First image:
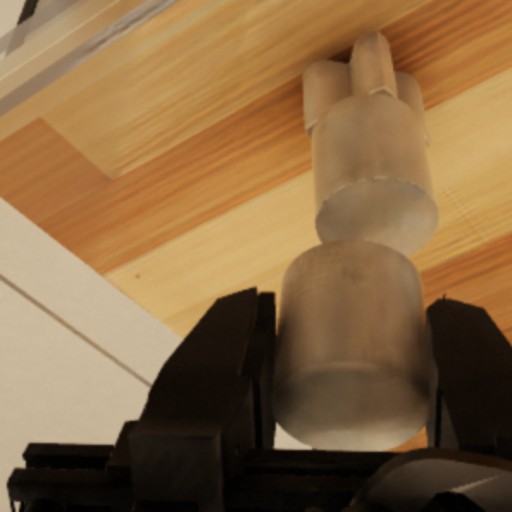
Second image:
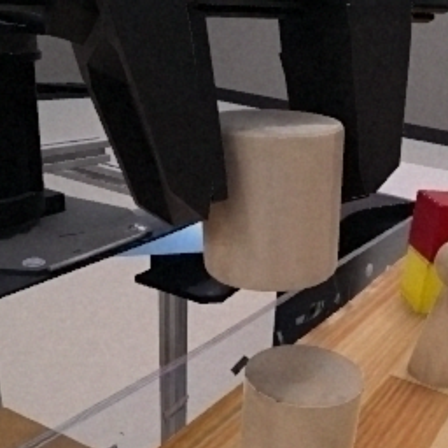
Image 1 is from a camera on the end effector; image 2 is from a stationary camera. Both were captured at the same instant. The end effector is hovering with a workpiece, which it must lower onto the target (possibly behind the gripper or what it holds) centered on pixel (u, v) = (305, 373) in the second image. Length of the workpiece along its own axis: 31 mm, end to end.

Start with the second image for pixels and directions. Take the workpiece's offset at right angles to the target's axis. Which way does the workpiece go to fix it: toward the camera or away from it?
Toward the camera, 2.3 mm.
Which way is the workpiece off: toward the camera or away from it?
Away from the camera, 2.3 mm.
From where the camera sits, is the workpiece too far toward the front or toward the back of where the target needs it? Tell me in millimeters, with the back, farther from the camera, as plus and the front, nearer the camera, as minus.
+2.3 mm
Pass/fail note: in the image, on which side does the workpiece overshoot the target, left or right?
Left
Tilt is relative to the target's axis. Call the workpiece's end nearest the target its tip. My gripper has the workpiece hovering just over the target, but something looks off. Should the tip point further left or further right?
Further left.
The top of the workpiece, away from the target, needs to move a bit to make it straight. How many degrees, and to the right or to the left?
4° to the right
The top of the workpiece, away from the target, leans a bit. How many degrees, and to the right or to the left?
4° to the left
